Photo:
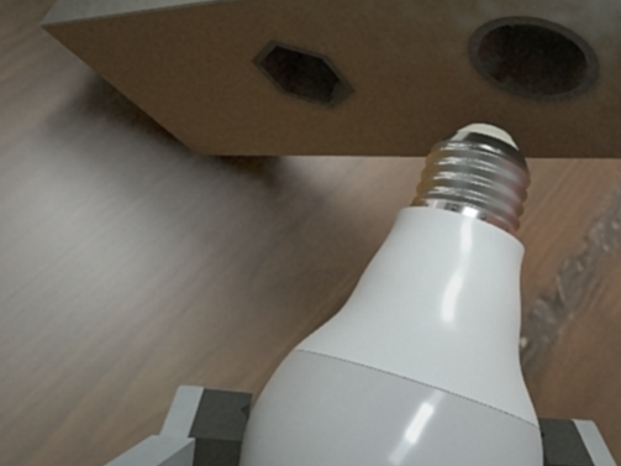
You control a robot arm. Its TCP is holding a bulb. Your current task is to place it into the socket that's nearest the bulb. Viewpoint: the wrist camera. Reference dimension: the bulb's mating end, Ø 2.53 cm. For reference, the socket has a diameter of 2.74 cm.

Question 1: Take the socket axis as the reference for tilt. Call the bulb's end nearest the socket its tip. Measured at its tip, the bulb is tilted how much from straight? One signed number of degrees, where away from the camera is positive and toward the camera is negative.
-6°

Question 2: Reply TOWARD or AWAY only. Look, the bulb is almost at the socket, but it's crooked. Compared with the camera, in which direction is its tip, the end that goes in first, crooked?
TOWARD

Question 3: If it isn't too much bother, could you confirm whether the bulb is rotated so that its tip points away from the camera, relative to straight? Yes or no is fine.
No

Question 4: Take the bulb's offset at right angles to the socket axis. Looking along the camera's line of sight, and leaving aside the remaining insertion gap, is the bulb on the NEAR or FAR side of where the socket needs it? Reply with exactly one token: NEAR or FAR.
FAR

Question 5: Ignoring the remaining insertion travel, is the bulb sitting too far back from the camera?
Yes.

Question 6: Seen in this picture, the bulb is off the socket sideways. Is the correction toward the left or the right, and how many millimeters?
Toward the right, 5.4 mm

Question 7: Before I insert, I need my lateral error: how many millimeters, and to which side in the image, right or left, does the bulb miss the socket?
5.4 mm, left

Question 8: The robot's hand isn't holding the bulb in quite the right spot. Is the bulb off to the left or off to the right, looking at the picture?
It's off to the left.
